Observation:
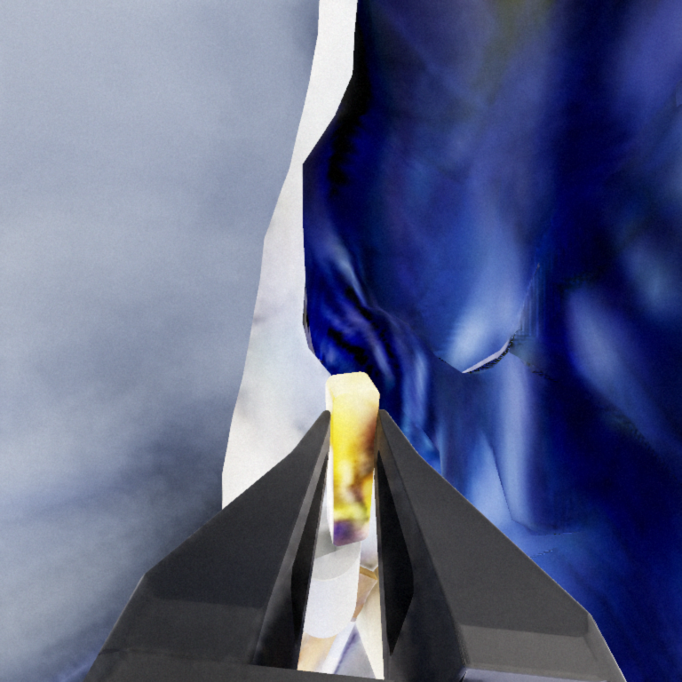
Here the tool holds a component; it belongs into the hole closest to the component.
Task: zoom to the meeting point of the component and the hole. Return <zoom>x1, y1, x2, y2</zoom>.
<zoom>180, 350, 450, 620</zoom>
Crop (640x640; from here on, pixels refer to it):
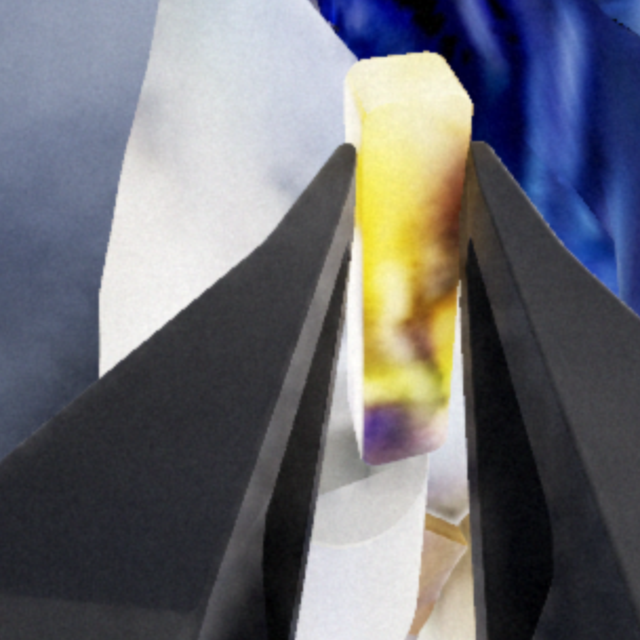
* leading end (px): [396, 428]
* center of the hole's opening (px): [343, 447]
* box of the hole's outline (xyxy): [292, 402, 396, 499]
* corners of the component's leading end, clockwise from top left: [351, 405], [423, 388], [444, 452], [366, 472]
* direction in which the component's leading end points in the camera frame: [-0.01, 0.92, 0.40]
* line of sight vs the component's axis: 33°
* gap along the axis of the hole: 0.0180 m
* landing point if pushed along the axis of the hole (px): [393, 483]

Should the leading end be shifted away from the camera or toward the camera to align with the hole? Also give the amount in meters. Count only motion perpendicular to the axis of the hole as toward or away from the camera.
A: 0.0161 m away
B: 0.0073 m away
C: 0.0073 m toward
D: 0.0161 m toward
B

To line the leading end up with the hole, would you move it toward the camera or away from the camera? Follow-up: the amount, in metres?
away, 0.0073 m

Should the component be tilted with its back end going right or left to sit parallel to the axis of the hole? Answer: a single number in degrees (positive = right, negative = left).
1

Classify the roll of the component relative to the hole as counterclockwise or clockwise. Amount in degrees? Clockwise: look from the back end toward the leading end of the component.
clockwise, 7°

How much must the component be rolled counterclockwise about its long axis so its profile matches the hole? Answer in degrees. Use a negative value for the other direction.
7

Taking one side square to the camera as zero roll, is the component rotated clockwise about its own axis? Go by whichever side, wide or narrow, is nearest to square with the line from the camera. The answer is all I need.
no

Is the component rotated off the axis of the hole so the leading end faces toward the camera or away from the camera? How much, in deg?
away, 1°

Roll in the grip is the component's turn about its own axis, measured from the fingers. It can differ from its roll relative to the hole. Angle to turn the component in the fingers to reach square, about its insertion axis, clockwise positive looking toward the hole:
+17°
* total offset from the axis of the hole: 0.0135 m
